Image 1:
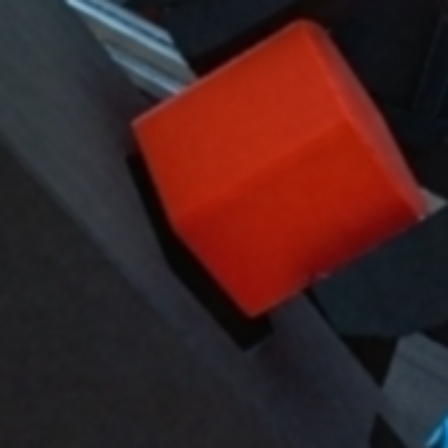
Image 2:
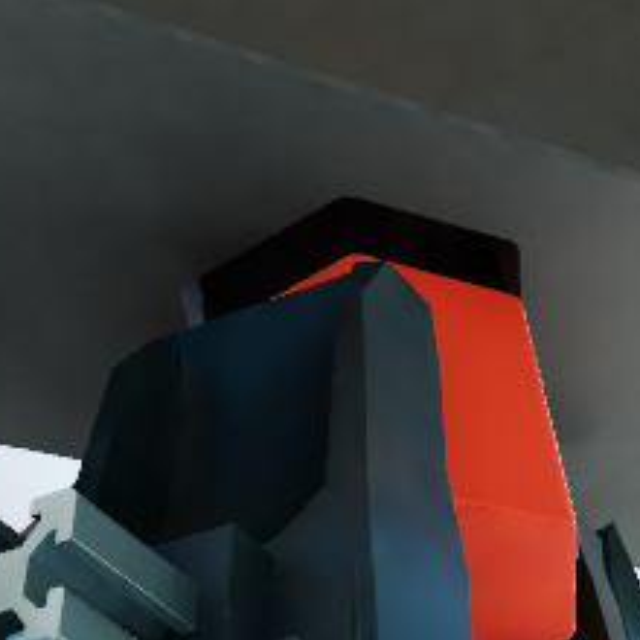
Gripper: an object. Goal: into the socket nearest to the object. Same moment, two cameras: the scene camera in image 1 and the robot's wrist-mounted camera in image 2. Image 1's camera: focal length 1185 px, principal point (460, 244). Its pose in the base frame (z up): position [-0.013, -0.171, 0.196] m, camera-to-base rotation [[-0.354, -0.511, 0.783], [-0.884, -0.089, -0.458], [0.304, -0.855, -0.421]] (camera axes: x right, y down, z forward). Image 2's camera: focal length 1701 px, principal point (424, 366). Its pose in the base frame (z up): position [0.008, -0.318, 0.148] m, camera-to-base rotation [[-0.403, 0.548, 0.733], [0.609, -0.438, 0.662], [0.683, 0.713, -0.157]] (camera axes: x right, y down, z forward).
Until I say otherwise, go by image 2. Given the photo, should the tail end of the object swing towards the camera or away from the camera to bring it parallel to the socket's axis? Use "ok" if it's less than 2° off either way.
ok
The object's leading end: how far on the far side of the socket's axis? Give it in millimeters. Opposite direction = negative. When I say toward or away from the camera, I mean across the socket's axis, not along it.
4.4
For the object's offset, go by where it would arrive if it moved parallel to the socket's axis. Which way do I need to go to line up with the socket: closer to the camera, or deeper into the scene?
Closer to the camera.
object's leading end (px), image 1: (205, 213)
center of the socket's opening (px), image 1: (202, 247)
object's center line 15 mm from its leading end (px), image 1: (297, 159)
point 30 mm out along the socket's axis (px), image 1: (388, 135)
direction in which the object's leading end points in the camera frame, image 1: [-0.86, 0.50, 0.10]
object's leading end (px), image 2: (368, 380)
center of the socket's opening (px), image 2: (360, 332)
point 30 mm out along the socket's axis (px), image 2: (399, 600)
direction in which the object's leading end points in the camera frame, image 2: [-0.14, -0.75, 0.65]
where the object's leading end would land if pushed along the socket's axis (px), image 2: (365, 362)
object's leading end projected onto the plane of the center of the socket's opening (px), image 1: (191, 222)
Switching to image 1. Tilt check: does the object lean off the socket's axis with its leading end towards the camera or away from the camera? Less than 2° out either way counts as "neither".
neither
